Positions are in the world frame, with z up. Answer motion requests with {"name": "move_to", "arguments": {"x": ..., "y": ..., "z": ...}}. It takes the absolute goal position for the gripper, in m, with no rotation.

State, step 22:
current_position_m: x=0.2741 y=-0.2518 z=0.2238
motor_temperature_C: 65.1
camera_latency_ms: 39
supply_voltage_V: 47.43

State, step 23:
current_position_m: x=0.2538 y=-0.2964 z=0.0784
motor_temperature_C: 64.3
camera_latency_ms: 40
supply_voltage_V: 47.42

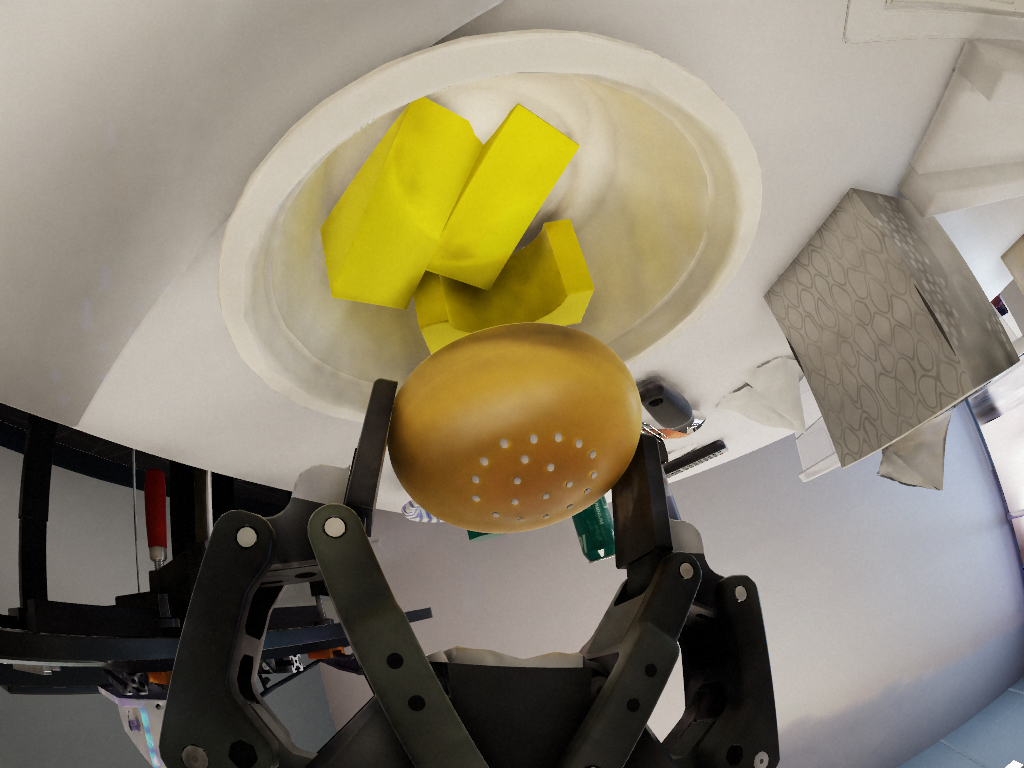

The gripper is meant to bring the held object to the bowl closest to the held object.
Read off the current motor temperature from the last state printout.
64.3 C
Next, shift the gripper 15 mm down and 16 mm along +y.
{"name": "move_to", "arguments": {"x": 0.2538, "y": -0.2804, "z": 0.0634}}
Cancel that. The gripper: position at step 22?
x=0.2741 y=-0.2518 z=0.2238
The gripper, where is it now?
x=0.2538 y=-0.2964 z=0.0784
